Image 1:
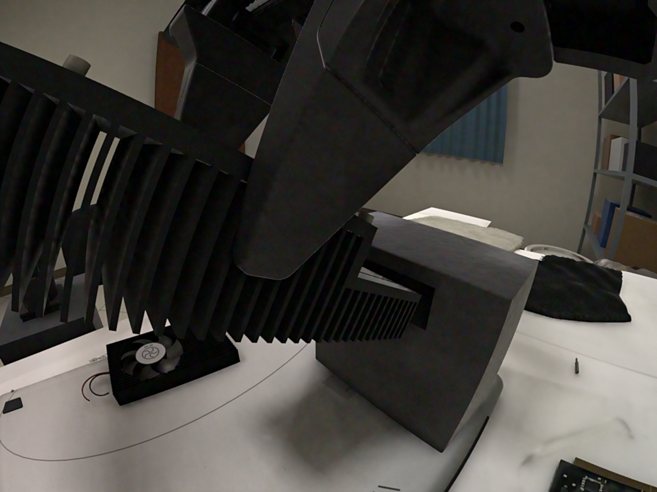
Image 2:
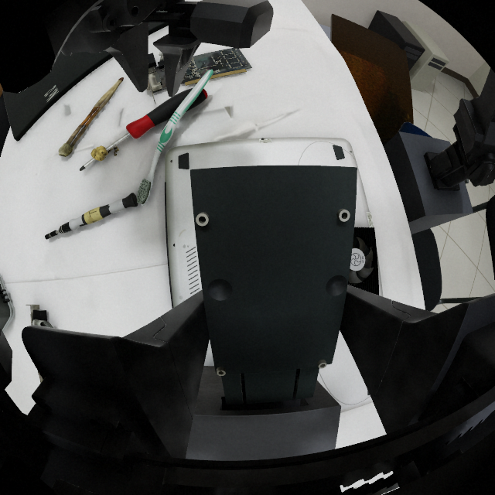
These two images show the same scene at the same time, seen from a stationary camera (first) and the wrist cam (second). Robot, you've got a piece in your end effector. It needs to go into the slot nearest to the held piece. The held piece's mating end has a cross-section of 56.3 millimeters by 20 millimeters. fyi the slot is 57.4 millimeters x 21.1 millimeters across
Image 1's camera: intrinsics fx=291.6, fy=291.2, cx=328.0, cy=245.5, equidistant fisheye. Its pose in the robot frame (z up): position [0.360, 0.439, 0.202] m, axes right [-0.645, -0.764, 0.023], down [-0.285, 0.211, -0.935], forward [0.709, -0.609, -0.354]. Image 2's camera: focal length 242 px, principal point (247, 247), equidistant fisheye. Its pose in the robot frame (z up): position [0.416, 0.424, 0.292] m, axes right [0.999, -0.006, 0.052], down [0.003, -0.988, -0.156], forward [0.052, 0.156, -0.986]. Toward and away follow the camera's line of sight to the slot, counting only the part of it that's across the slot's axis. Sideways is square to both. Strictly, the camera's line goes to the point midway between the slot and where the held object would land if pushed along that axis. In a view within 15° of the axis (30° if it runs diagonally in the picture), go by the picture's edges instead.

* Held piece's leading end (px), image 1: (360, 290)
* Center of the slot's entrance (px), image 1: (378, 285)
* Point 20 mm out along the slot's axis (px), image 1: (347, 299)
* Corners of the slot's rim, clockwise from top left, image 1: (338, 246), (435, 288), (425, 330), (337, 282)
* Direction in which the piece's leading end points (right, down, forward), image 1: [0.62, 0.24, 0.74]
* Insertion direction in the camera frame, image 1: [0.76, -0.21, 0.61]
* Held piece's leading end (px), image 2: (268, 390)
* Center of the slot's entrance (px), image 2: (263, 402)
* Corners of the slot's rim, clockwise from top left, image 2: (221, 396), (300, 392), (309, 405), (219, 410)
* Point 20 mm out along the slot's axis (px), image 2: (263, 376)
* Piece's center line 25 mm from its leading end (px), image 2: (269, 366)
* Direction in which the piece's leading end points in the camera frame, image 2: [0.04, 0.94, 0.33]
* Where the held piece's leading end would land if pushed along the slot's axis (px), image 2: (268, 401)
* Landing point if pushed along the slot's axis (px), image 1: (373, 284)
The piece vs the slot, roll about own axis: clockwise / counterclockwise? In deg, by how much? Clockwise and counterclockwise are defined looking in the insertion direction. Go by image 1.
1.5° clockwise
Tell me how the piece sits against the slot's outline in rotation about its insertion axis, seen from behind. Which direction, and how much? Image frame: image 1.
Clockwise, 1.5 degrees
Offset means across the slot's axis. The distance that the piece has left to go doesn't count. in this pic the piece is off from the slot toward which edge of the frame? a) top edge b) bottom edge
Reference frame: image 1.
a
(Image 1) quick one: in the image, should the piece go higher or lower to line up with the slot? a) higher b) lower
b
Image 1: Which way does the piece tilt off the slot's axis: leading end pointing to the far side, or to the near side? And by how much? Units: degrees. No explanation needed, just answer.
21.7° to the far side
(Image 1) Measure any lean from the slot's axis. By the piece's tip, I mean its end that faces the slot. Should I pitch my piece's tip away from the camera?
No.
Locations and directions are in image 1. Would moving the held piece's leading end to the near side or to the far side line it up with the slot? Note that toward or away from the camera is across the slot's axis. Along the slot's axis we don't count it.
Near side
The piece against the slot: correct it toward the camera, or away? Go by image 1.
toward the camera
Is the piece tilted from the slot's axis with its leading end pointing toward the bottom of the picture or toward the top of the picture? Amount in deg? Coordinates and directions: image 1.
18.8° down
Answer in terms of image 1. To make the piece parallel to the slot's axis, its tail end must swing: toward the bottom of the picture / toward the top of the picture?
Down
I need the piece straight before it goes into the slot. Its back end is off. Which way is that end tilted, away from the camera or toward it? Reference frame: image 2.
Toward the camera.
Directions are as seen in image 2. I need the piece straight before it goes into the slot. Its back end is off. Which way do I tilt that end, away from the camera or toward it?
Away from the camera.
